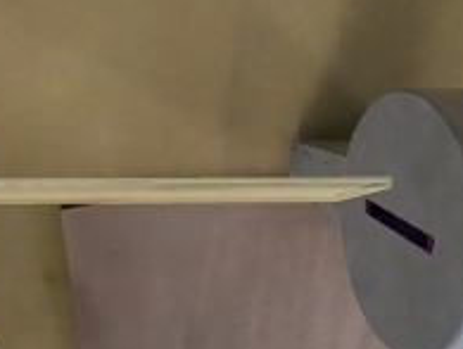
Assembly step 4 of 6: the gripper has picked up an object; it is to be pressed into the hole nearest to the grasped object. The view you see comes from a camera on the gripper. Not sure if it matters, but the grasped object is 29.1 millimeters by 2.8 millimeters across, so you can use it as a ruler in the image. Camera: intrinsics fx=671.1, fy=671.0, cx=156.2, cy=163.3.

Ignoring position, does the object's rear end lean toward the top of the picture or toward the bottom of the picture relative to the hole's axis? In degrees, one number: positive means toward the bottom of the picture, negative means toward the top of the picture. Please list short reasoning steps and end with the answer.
Leading end at (366, 189)
50 mm back along its center line: (173, 190)
If it were straight, that would be at (172, 195)
The difference has a component of 4.3 px toward the top of the picture
At about 4.13 px/mm, that's 4.3 / 4.13 = 1.0 mm
Its rear end leans asin(1.0 / 50) = 1° that way, so its leading end points toward the bottom of the picture
So: -1
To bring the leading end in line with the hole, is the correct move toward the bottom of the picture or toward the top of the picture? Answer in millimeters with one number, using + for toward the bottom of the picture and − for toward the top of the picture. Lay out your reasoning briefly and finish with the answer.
Leading end at (366, 189), hole at (395, 223)
Gap along the axis ≈ 7.2 mm
Pushed straight in, it lands at (393, 189)
Its miss has a component of 34.8 px toward the top of the picture
Scale that way ≈ 3.94 px/mm
Offset = 34.8 / 3.94 = 8.8 mm
So: 8.8
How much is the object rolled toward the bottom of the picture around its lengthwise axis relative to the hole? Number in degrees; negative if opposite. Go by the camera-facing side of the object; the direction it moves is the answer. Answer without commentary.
-22
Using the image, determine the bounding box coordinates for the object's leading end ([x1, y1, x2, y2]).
[342, 176, 395, 196]
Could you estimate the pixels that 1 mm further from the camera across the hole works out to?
2.0
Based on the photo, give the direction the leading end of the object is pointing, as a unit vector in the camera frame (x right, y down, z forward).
[0.99, 0.00, 0.17]
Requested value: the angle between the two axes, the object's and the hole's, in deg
2 degrees
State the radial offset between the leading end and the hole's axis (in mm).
8.9 mm
